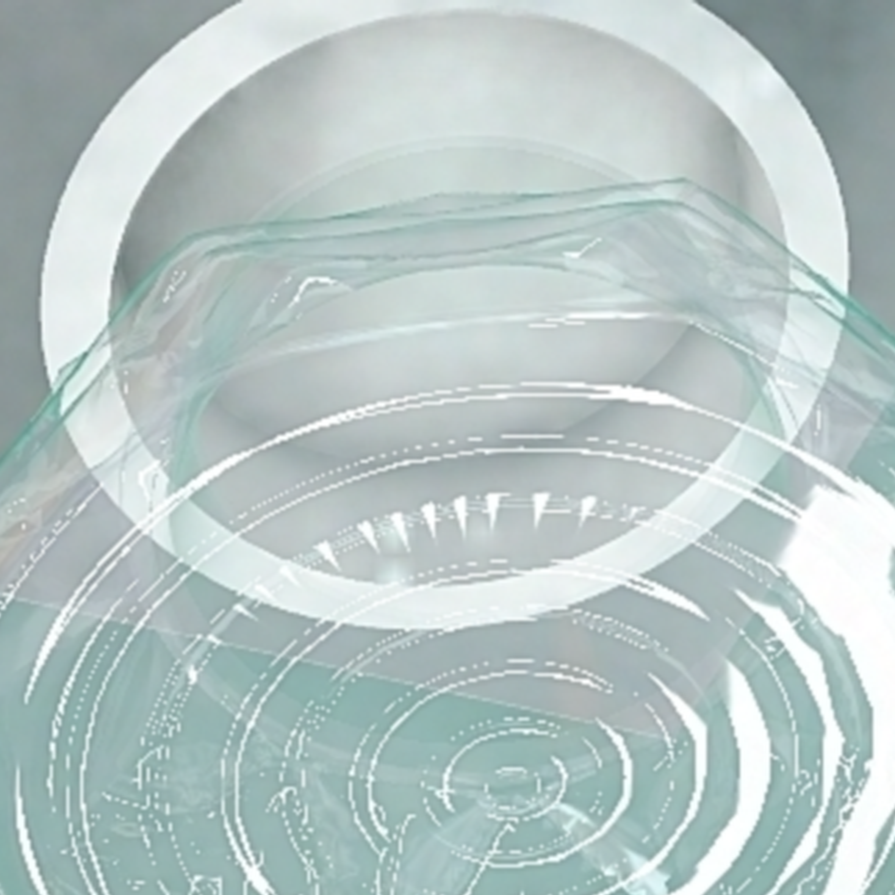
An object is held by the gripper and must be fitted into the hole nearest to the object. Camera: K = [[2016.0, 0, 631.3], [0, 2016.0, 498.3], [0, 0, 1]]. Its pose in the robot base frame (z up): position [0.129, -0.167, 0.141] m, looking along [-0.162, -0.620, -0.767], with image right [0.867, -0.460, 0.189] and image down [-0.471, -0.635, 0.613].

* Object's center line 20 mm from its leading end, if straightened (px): (512, 576)
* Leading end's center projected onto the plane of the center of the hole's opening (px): (467, 373)
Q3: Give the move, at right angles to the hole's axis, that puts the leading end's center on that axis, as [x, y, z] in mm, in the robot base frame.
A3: [1.6, 3.8, 0.0]
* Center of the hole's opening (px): (459, 327)
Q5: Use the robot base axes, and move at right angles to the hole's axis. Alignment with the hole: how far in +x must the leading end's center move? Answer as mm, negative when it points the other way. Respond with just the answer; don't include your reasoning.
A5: 1.6
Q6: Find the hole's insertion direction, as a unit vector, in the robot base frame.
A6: [0.00, 0.00, -1.00]
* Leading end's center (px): (472, 398)
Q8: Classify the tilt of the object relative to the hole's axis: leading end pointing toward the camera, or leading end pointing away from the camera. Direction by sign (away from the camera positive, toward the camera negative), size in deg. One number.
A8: 5
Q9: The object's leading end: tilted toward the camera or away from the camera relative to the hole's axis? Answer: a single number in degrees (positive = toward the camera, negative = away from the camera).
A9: -5
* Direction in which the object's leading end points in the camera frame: [-0.12, -0.56, 0.82]
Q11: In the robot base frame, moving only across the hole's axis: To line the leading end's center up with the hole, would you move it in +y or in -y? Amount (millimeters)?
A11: +y, 3.8 mm
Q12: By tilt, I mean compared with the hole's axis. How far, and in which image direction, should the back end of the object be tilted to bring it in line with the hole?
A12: 4° to the right
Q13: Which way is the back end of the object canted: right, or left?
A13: It's canted left.
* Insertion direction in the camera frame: [-0.19, -0.61, 0.77]
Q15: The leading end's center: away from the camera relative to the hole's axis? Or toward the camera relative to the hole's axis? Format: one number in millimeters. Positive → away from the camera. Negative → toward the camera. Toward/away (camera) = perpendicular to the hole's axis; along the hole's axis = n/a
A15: 4.1
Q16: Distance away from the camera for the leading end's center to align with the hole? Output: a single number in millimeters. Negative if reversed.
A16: -4.1
